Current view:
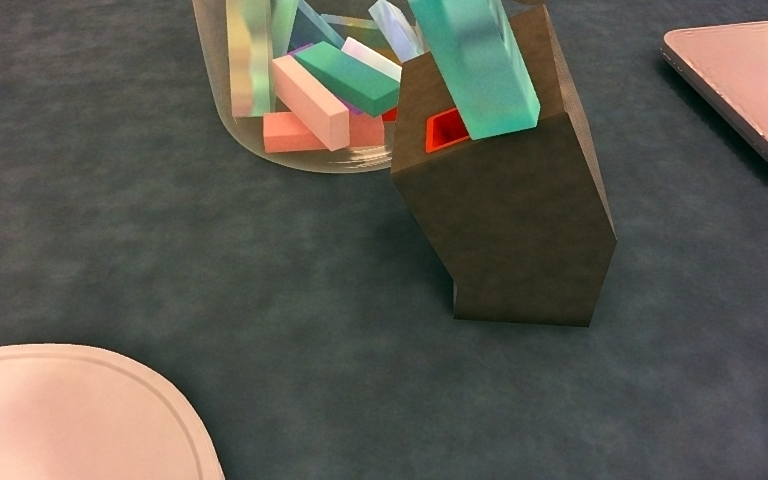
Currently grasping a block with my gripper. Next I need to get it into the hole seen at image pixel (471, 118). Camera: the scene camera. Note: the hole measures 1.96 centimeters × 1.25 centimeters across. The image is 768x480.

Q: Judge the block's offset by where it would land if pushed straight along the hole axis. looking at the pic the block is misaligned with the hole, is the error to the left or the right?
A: to the right
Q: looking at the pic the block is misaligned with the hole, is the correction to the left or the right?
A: to the left
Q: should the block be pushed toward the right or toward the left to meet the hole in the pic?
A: toward the left
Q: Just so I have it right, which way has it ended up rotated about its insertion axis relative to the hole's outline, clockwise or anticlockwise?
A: Clockwise
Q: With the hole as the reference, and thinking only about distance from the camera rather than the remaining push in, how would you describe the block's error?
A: Closer to the camera than the target
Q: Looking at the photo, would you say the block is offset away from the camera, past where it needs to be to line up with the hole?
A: No
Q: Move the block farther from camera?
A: Yes
